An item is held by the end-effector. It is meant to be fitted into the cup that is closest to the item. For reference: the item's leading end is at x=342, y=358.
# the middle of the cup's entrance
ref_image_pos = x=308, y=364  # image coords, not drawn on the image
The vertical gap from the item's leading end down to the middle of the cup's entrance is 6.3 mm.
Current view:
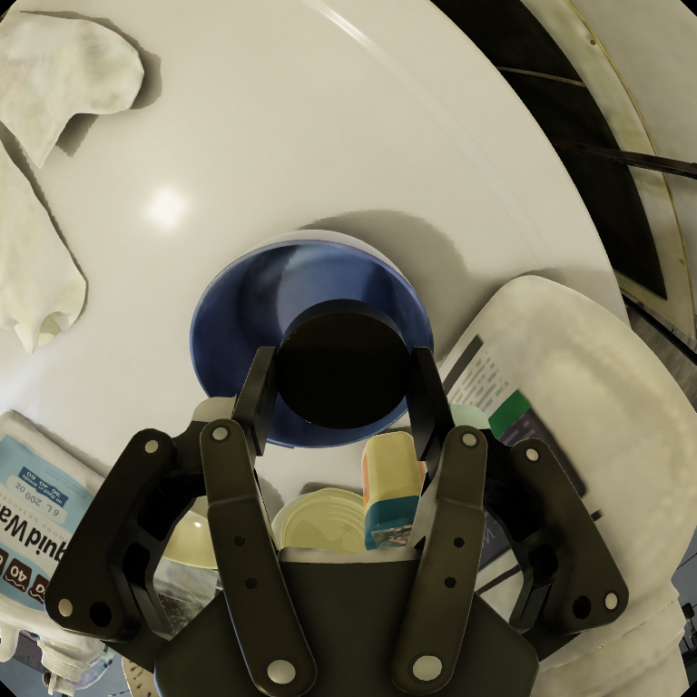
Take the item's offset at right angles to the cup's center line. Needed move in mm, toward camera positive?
-8.4 mm

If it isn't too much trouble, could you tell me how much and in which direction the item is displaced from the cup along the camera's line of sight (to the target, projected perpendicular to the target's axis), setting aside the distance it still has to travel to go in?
8.4 mm toward the camera

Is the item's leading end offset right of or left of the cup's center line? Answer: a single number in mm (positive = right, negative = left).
+13.5

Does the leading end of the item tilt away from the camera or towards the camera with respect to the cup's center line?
Away

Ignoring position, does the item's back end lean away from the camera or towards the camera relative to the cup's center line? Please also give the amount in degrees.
3 degrees towards

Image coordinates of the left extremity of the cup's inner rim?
x=193, y=356

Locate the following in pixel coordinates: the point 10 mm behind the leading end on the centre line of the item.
x=343, y=371

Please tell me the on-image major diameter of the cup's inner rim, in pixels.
237

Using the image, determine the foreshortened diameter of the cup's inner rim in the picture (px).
201

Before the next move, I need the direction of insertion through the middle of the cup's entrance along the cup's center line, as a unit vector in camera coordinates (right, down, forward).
[-0.03, -0.52, 0.85]

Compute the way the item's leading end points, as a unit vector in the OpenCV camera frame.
[-0.04, -0.47, 0.88]

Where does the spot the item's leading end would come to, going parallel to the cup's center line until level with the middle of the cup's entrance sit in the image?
x=342, y=349
